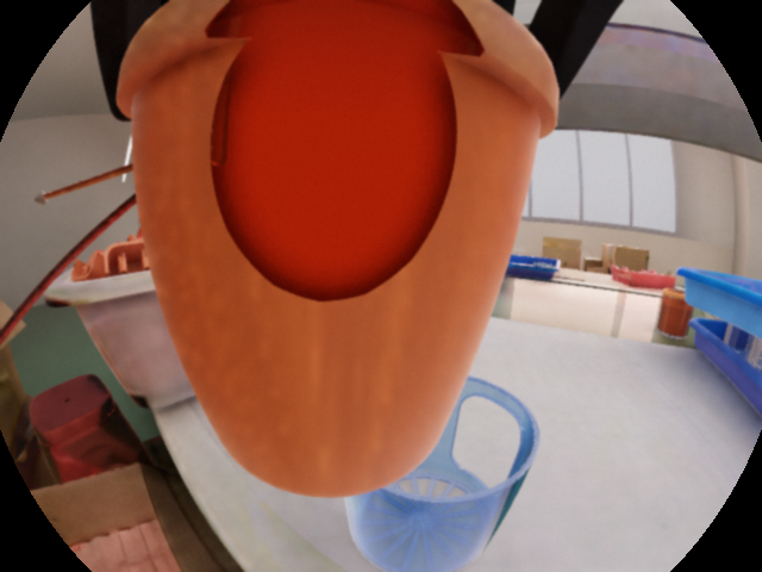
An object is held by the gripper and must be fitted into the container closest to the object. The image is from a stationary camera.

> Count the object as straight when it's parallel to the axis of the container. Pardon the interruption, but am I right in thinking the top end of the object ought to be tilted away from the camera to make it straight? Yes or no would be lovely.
Yes

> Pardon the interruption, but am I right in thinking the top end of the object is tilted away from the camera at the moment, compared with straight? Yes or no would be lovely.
No

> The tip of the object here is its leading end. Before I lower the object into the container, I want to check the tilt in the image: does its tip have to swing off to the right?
Yes

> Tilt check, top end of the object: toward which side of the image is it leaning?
Right

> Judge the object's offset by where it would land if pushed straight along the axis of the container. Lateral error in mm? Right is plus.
-26.2 mm

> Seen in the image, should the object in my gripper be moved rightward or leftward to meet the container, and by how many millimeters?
Rightward, 26.2 mm

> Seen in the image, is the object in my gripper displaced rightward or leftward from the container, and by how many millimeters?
Leftward, 26.2 mm

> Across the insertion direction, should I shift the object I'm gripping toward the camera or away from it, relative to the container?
I should shift it away from the camera.

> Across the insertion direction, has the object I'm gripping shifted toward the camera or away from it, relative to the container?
It has shifted toward the camera.

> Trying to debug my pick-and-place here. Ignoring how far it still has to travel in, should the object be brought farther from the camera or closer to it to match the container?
Farther
